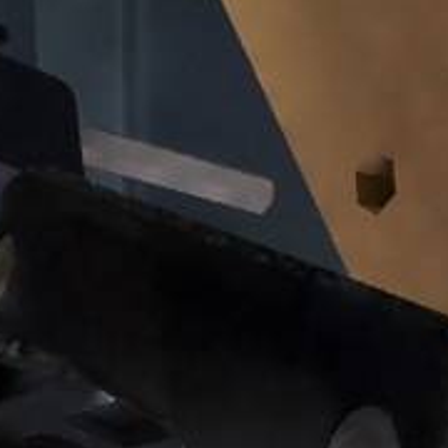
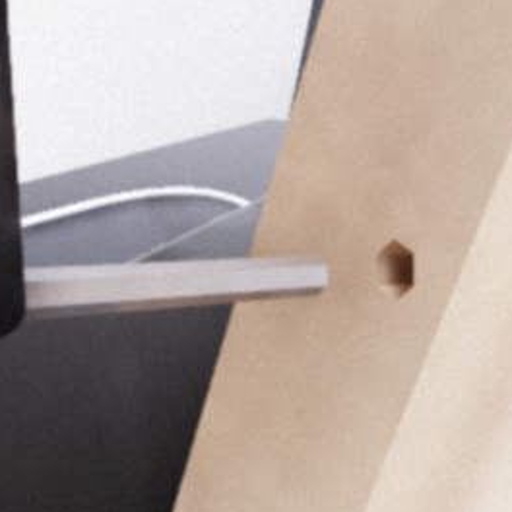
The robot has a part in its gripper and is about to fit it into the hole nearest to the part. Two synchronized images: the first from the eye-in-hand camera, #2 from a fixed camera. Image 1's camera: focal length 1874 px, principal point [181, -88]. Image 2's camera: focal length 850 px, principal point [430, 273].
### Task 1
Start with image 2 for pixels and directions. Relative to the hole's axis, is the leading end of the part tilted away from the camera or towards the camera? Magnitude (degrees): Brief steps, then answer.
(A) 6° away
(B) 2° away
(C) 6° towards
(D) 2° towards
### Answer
Leading end at [317, 275]
20 mm back along its center line: [137, 286]
If it were straight, that would be at [147, 285]
The difference has a component of 10.6 px away from the camera
At about 5.43 px/mm, that's 10.6 / 5.43 = 2.0 mm
Its back end leans asin(2.0 / 20) = 6° that way, so its leading end points towards the camera
Final answer: C

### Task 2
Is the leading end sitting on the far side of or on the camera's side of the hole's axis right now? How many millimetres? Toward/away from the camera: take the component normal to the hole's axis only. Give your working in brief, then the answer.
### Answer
Image 2: leading end at [317, 275], hole at [394, 270]
Image 1: leading end at [261, 195], hole at [375, 182]
Let g be the gap along the axis, d the offset away from image 2's camera, and s the offset downward in image 2
s ≈ 0.1 mm
In image 2 it looks 8.4 mm out along the axis: 0.71 g + 0.7 d = 8.4
In image 1 it looks 3.6 mm across the axis (down is positive): -0.99 d - 0.17 s = 3.6
Solving: g = 15.4 mm, d = -3.7 mm
Final answer: 3.7 mm to the camera's side
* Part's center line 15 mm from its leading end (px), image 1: [156, 164]
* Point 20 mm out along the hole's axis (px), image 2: [262, 277]
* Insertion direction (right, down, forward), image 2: [0.68, -0.04, 0.73]
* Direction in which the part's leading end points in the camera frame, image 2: [0.75, -0.05, 0.66]
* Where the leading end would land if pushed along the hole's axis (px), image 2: [416, 269]
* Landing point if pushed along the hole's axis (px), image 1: [366, 212]

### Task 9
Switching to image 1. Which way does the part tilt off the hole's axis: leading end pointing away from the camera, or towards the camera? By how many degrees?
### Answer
1° away
